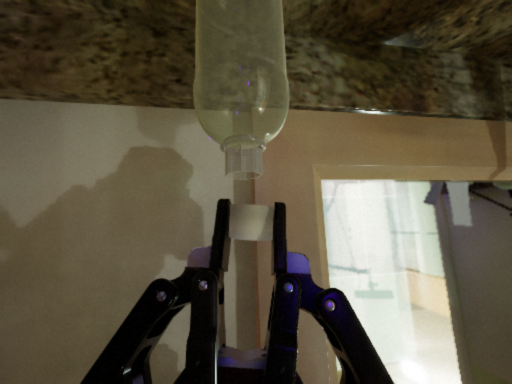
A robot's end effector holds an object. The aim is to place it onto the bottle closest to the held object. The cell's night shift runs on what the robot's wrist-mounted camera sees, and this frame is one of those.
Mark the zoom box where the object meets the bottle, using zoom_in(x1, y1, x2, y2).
zoom_in(200, 140, 300, 240)
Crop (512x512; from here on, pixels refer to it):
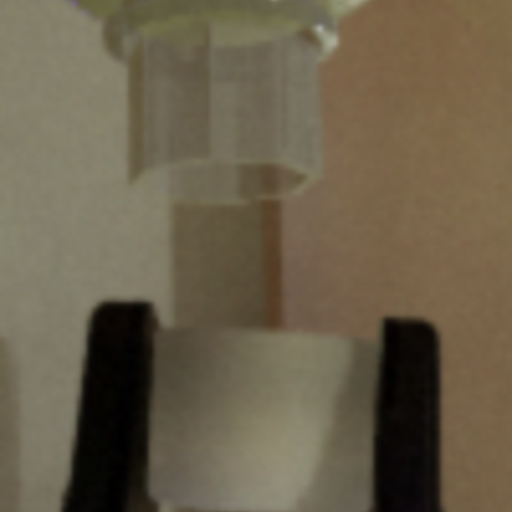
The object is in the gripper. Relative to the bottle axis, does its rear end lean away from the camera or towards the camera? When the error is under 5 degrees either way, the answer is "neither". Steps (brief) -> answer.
If it were straight, the object would be seen about 84° from end-on
It's seen about 86° from end-on
Its rear end leans 86 - 84 = 2° away from the camera, so its leading end points towards the camera
Answer: neither
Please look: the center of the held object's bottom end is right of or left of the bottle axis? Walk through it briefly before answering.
Leading end at (269, 339), bottle at (225, 182)
Gap along the axis ≈ 18.4 mm
Pushed straight on, it lands at (264, 187)
Its miss has a component of 38.7 px right
Scale that way ≈ 8.42 px/mm
Offset = 38.7 / 8.42 = 4.6 mm
Answer: Right
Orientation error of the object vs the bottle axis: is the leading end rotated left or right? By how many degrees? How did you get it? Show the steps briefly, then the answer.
Leading end at (269, 339)
10 mm back along its center line: (264, 425)
If it were straight, that would be at (272, 425)
The difference has a component of 8.0 px left
At about 8.61 px/mm, that's 8.0 / 8.61 = 0.9 mm
Its rear end leans asin(0.9 / 10) = 5° that way, so its leading end points right
Answer: 5 degrees right
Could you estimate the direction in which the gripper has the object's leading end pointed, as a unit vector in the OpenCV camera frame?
[0.06, -0.99, 0.14]
